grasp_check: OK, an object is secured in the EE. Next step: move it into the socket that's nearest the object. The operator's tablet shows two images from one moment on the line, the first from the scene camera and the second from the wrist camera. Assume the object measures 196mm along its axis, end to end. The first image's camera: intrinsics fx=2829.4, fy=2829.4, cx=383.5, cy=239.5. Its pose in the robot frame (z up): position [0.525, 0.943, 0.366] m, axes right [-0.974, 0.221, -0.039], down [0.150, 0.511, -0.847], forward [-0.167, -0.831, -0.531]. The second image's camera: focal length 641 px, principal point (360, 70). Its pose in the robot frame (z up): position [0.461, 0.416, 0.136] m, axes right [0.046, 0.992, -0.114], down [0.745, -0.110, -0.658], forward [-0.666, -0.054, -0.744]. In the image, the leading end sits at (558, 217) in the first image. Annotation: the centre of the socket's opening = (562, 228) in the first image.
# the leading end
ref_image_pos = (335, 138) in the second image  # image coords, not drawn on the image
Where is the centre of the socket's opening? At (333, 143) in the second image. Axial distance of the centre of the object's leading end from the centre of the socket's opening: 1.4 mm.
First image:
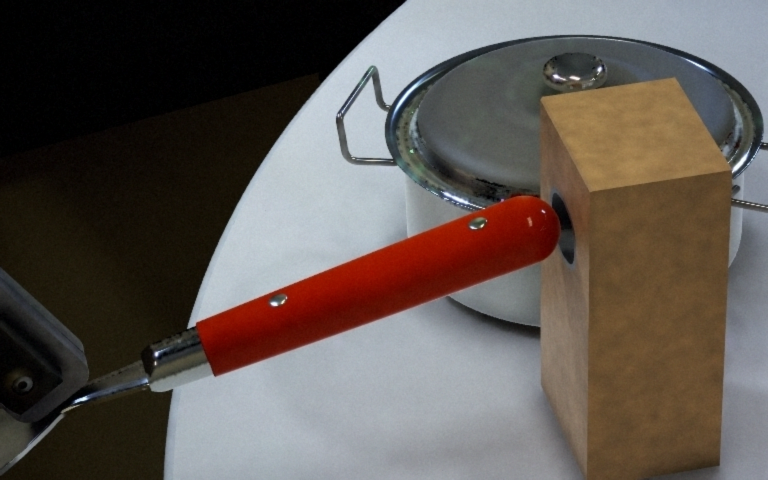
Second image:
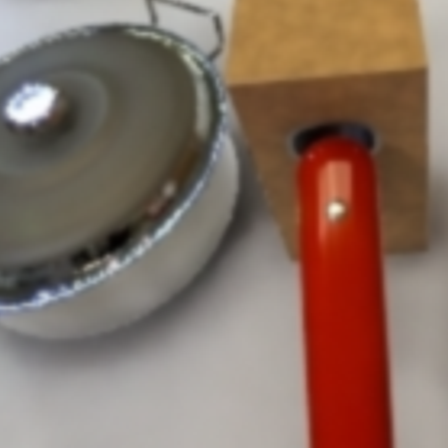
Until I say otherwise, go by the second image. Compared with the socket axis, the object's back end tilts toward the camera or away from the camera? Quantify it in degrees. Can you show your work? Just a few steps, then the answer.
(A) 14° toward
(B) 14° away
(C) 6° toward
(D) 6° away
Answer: If it were straight, the object would be seen about 54° from end-on
It's seen about 68° from end-on
Its back end leans 68 - 54 = 14° away from the camera, so its leading end points toward the camera
Answer: B

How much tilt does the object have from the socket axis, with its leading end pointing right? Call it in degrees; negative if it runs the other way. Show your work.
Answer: Leading end at (335, 138)
50 mm back along its center line: (349, 381)
If it were straight, that would be at (340, 369)
The difference has a component of 8.7 px right
At about 5.43 px/mm, that's 8.7 / 5.43 = 1.6 mm
Its back end leans asin(1.6 / 50) = 2° that way, so its leading end points left
Answer: -2

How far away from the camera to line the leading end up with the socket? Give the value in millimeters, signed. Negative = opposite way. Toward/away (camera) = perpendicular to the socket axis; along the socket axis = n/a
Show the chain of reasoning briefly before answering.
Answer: The second image: leading end at (335, 138), socket at (333, 143)
The first image: leading end at (558, 217), socket at (562, 228)
Let g be the gap along the axis, d the offset away from the second image's camera, and s the offset to the right in the second image
s ≈ 0.3 mm
In the second image it looks -1.0 mm out along the axis: 0.81 g + 0.58 d = -1.0
In the first image it looks -2.6 mm across the axis (down is positive): 0.76 d + 0.65 s = -2.6
Solving: g = 1.4 mm, d = -3.7 mm
Answer: 3.7
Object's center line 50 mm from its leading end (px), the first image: (357, 293)
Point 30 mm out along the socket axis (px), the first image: (438, 247)
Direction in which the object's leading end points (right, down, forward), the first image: [0.93, -0.35, 0.03]
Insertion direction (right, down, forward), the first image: [0.97, -0.15, 0.17]
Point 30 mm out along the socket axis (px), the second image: (336, 264)
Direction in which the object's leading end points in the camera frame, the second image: [-0.07, -0.88, 0.46]
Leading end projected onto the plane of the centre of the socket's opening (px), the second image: (334, 133)
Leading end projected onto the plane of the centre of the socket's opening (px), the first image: (563, 216)
